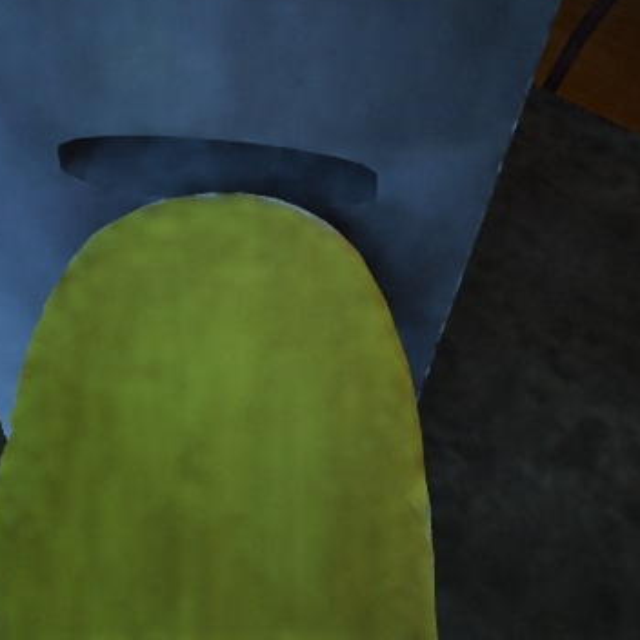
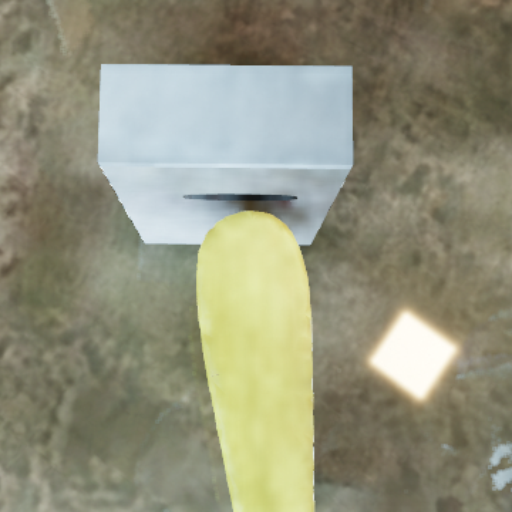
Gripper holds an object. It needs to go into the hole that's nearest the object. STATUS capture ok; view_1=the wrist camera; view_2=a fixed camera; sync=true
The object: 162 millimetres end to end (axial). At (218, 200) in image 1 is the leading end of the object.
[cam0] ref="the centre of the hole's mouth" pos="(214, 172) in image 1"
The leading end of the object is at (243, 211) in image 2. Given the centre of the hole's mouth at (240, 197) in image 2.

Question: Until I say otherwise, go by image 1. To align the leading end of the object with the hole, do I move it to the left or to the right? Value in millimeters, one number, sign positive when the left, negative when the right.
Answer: 1
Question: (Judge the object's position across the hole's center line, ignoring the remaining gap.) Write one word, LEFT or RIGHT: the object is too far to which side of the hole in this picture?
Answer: RIGHT
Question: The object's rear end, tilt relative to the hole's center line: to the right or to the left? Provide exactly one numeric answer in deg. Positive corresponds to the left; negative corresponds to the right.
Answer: -8
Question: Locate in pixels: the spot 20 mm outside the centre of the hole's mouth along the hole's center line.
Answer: (163, 415)
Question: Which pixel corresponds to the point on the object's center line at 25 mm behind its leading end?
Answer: (216, 567)
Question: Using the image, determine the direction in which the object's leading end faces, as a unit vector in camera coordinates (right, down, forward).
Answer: [0.03, -0.76, 0.65]
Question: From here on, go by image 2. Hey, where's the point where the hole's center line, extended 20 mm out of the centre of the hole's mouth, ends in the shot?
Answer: (239, 296)
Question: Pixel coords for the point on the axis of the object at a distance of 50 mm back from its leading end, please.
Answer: (276, 464)
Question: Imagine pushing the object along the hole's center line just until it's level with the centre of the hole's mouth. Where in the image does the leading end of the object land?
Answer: (243, 197)
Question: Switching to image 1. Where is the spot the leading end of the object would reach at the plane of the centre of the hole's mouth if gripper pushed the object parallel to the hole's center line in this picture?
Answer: (223, 172)
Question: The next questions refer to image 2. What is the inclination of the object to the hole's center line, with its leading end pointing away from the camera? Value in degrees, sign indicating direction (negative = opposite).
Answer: -1
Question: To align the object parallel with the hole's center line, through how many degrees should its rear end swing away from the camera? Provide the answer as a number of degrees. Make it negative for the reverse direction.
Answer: -1
